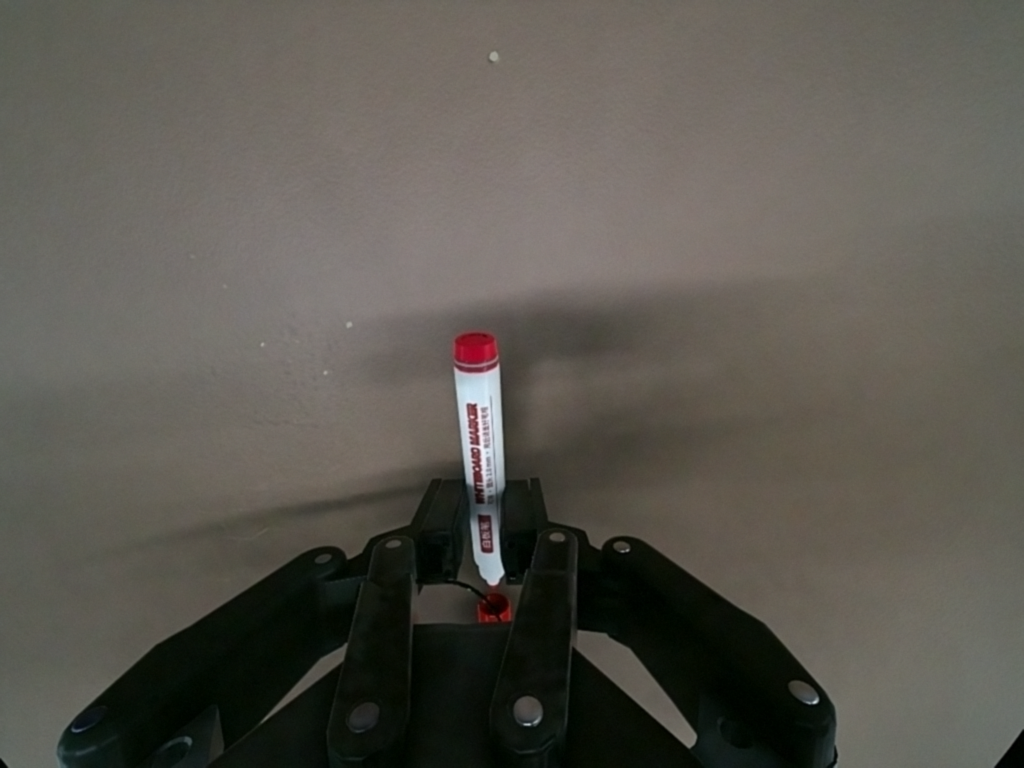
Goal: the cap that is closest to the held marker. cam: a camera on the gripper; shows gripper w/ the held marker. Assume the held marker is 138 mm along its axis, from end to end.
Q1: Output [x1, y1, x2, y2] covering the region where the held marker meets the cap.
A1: [440, 510, 560, 630]
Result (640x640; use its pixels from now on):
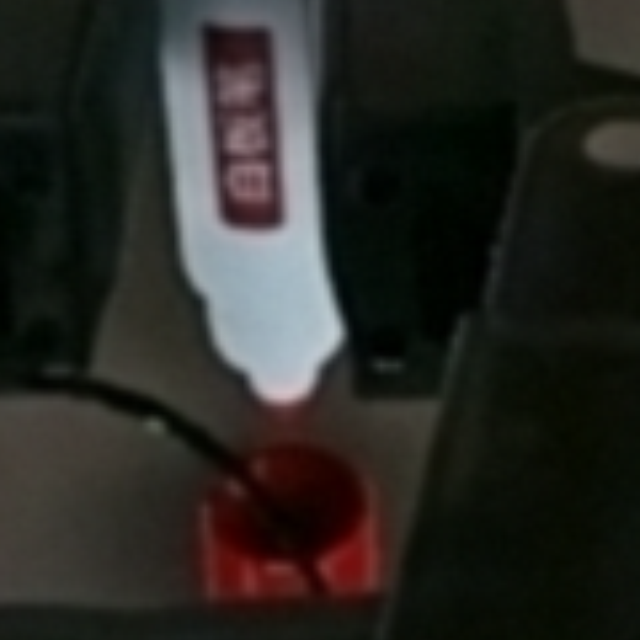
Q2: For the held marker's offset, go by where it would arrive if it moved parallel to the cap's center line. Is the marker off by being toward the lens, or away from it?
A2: Toward the lens, 1.5 mm.
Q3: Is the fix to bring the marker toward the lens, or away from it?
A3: Away from the lens, 1.5 mm.
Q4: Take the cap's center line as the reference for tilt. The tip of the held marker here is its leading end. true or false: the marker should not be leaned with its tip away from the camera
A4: true
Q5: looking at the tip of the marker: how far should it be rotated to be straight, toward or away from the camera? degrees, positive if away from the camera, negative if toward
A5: -15.2°
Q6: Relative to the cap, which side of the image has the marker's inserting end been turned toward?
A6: Right
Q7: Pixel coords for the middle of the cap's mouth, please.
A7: (288, 502)
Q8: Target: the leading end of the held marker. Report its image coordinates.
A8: (286, 410)
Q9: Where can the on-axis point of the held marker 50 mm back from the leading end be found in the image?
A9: (257, 38)
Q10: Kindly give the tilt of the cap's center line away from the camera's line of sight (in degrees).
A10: 48.3 degrees
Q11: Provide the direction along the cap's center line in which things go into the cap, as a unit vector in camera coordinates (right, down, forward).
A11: [0.02, 0.98, 0.22]
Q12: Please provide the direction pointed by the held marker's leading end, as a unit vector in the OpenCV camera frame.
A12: [0.03, 0.88, 0.47]
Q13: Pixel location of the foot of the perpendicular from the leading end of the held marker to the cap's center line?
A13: (285, 399)
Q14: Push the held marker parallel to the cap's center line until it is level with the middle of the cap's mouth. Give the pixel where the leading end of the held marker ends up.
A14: (290, 514)
